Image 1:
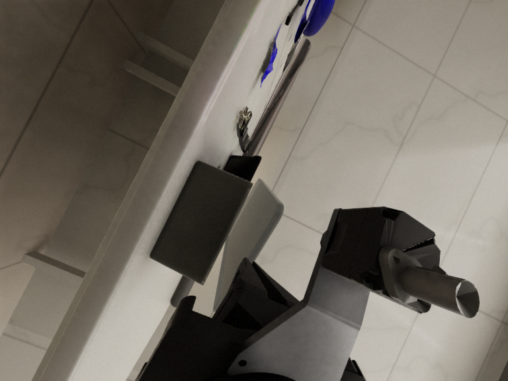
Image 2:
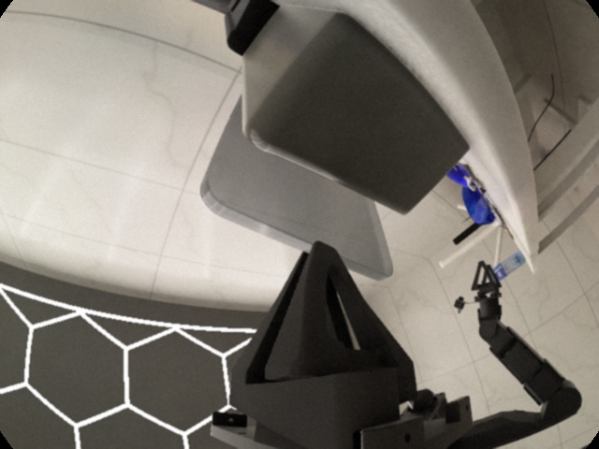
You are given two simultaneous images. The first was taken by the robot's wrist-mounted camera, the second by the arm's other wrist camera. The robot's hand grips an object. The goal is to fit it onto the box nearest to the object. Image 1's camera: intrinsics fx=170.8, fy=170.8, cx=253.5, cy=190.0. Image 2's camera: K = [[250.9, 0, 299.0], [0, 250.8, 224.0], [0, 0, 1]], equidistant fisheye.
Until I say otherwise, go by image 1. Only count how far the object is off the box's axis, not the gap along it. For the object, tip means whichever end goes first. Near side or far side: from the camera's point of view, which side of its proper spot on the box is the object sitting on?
Near side
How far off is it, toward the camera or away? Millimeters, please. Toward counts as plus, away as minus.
+28.0 mm
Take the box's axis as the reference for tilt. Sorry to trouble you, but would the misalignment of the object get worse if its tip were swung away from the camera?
No
